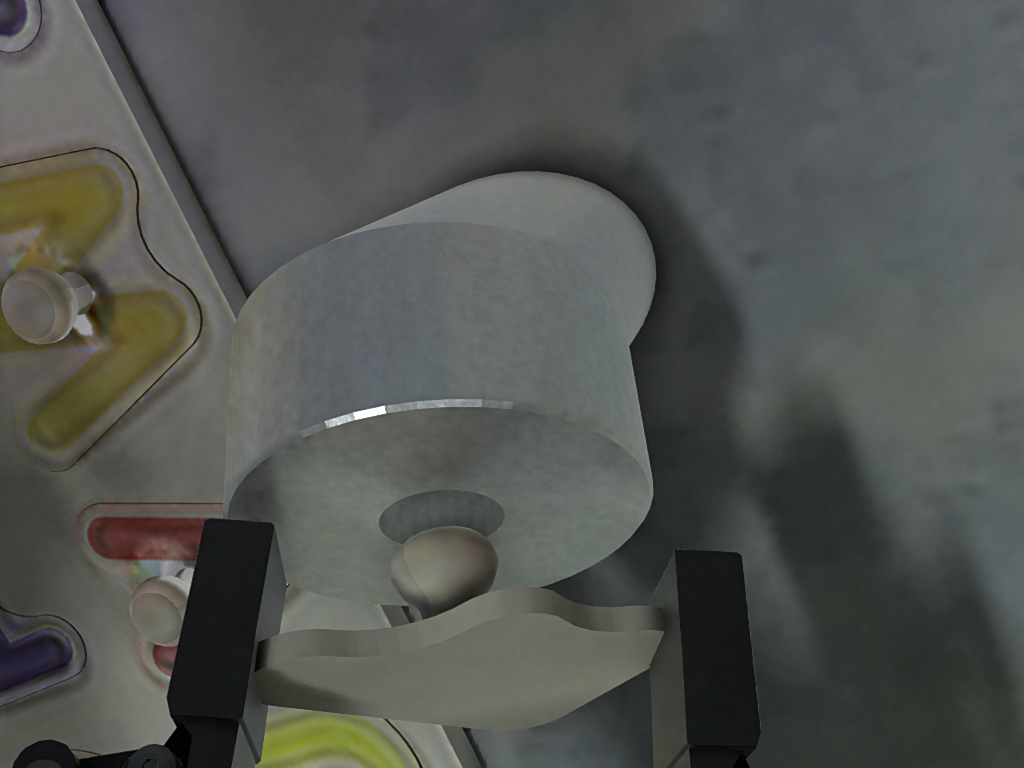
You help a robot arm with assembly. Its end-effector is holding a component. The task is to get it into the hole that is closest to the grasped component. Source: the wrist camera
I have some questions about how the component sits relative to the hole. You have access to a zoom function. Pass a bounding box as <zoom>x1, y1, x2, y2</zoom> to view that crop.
<zoom>270, 400, 590, 720</zoom>
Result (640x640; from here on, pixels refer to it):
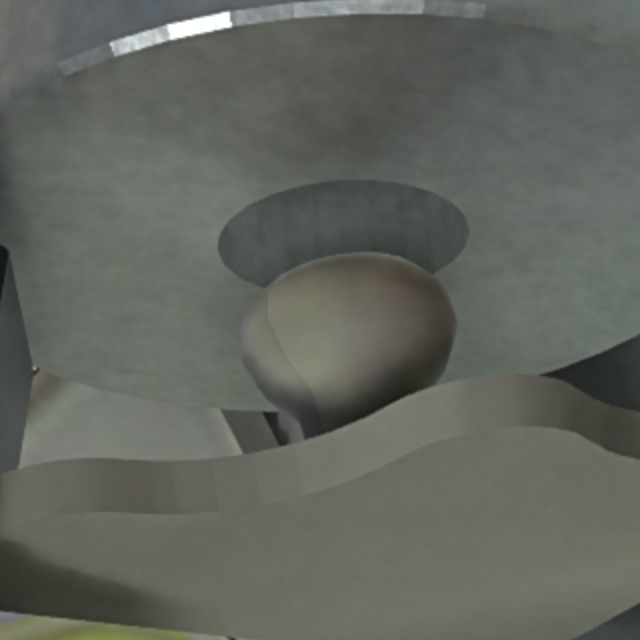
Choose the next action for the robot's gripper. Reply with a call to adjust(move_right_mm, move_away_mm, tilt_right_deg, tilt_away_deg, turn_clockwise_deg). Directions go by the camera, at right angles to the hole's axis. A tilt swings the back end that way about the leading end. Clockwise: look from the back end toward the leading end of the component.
adjust(0.4, 2.0, -5, 1, 0)
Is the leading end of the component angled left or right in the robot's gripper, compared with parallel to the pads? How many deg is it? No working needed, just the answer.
11.9° left
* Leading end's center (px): (339, 280)
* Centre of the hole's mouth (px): (343, 241)
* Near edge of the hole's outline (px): (340, 180)
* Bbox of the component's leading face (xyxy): [248, 233, 430, 323]
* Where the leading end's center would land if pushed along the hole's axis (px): (336, 225)
